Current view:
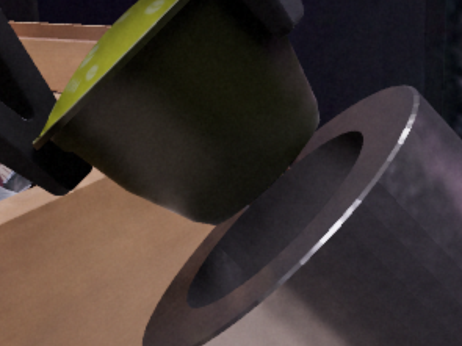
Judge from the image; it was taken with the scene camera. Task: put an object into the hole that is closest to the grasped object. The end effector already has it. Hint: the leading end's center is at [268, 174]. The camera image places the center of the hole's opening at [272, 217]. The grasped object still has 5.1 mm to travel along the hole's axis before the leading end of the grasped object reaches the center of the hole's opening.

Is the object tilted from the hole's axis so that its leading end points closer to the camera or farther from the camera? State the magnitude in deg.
1° closer

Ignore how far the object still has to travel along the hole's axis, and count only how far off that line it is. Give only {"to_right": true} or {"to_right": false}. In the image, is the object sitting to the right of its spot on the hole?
{"to_right": true}

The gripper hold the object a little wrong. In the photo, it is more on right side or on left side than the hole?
Right side

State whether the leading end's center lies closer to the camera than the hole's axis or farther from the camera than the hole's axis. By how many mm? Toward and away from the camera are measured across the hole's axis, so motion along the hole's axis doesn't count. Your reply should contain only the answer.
7.0 mm farther

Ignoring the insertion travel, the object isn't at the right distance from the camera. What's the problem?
It's too far from the camera.

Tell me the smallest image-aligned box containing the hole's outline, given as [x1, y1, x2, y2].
[186, 130, 362, 308]

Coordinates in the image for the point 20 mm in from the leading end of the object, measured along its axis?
[193, 98]

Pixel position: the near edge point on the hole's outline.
[293, 240]

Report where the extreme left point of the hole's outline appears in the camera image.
[186, 303]

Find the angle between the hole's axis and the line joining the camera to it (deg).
77

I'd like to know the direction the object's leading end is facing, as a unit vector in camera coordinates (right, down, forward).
[0.68, 0.68, 0.28]

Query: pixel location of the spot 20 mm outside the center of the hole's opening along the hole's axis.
[196, 141]

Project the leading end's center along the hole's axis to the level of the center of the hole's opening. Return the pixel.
[286, 192]

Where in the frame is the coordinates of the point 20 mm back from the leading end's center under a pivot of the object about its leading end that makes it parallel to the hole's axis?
[193, 98]
